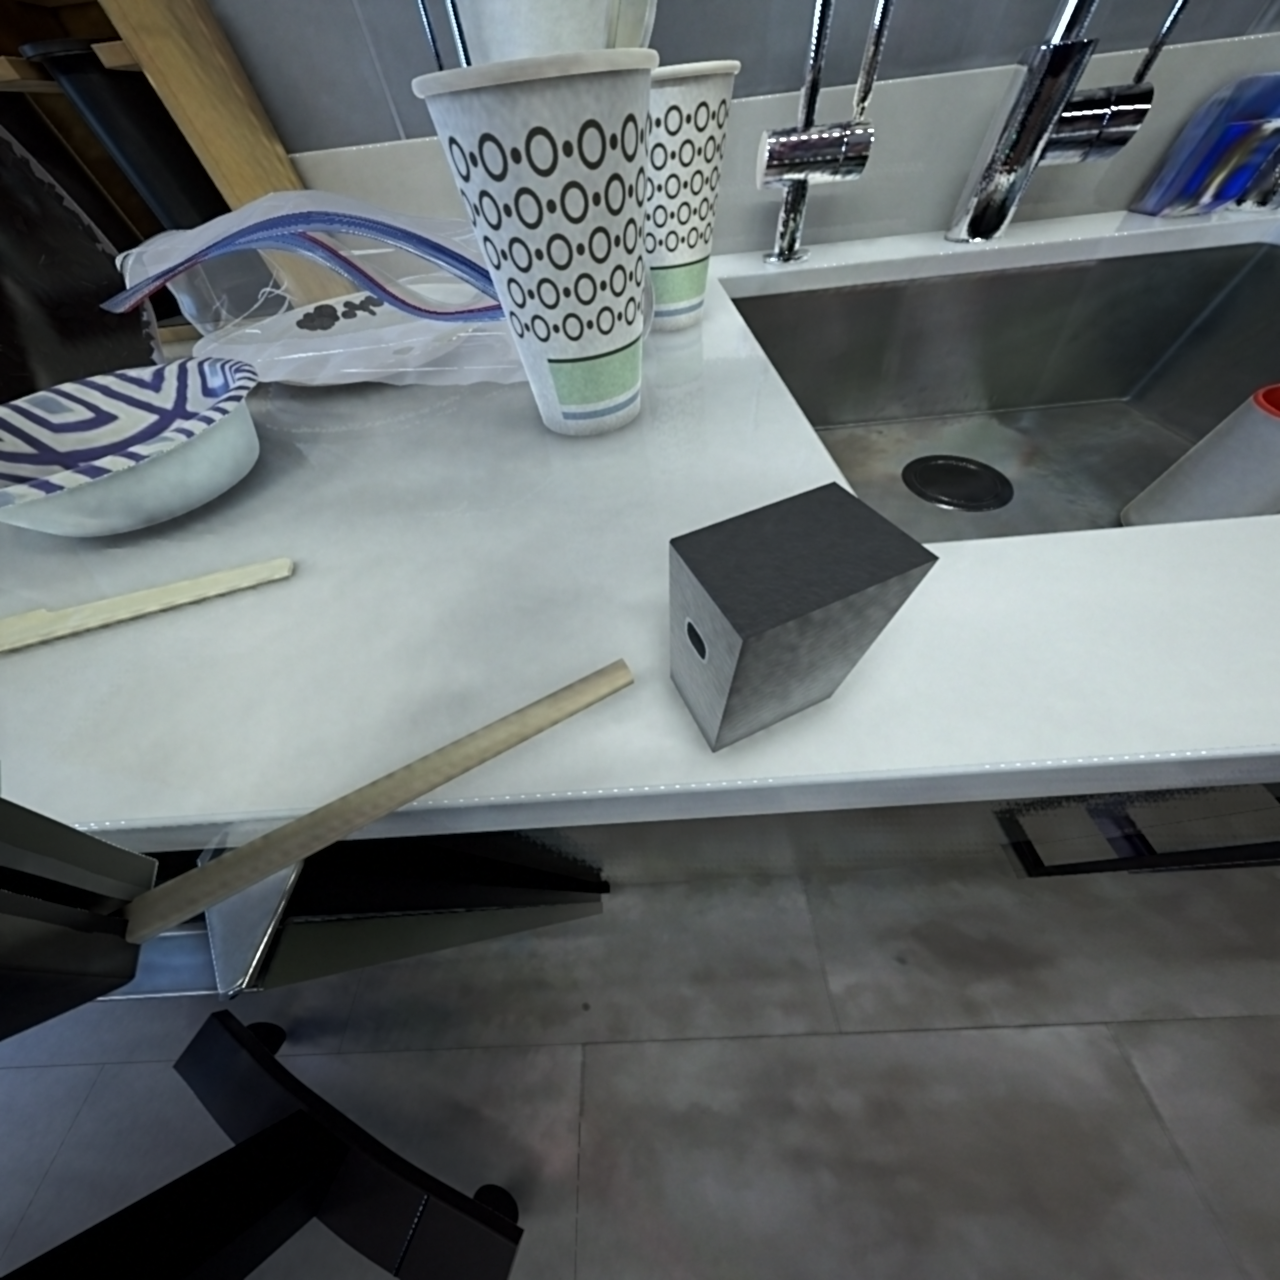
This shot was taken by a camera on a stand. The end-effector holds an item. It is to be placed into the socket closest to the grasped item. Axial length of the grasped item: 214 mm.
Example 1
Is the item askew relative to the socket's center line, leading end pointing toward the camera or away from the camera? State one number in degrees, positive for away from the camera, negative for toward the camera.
+3.2

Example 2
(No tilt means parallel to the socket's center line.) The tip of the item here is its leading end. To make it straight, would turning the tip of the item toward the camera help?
Yes

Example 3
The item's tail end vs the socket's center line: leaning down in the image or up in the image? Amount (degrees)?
down, 4.0°

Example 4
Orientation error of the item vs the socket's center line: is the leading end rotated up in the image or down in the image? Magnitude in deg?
up, 4.0°

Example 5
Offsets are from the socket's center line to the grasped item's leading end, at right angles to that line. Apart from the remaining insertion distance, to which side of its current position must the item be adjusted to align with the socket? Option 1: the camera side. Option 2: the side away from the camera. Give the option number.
2

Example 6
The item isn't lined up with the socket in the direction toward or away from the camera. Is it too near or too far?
Too near

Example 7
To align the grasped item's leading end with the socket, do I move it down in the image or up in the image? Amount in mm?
up, 0.4 mm
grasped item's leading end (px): x=627, y=670
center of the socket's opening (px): x=696, y=640
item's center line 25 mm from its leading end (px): x=510, y=729
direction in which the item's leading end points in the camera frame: [0.88, -0.42, 0.23]
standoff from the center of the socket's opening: 16.5 mm
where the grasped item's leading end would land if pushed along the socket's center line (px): x=699, y=641
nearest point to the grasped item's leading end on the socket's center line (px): x=626, y=669
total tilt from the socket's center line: 5.2°
